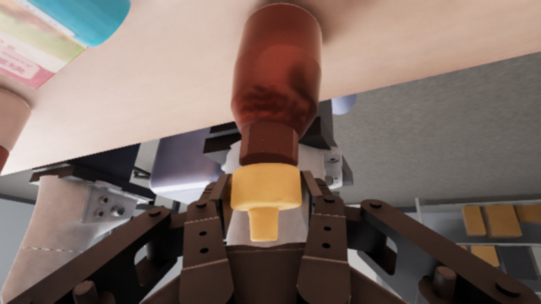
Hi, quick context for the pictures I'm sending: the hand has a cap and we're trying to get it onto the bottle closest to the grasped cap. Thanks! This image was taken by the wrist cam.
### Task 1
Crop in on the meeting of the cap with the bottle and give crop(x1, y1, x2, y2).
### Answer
crop(200, 140, 330, 270)
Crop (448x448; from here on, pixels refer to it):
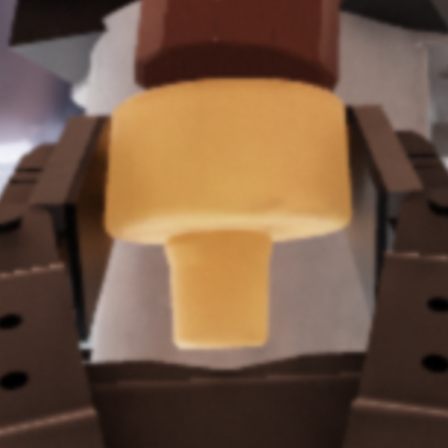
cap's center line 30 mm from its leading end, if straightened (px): [215, 284]

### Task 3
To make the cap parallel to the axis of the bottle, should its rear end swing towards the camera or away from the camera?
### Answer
towards

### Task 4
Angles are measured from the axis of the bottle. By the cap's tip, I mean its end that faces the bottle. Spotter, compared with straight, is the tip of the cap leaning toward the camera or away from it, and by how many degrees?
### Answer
Toward the camera, 5°
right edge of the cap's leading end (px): [342, 104]

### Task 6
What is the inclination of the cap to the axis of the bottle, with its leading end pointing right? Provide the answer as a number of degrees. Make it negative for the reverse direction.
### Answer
-6

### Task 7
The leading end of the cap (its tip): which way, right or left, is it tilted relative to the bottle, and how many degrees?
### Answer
Left, 6°
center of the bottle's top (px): [234, 82]
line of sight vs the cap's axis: 76°
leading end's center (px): [228, 108]

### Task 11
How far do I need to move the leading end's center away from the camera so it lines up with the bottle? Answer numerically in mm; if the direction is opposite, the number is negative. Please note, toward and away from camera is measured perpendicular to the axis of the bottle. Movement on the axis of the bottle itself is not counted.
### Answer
-3.5
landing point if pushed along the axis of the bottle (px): [229, 89]
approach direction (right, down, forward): [0.06, -0.91, 0.41]
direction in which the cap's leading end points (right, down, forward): [-0.04, -0.95, 0.32]
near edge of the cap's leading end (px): [231, 75]
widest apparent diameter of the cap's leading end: 231 px
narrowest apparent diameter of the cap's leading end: 58 px
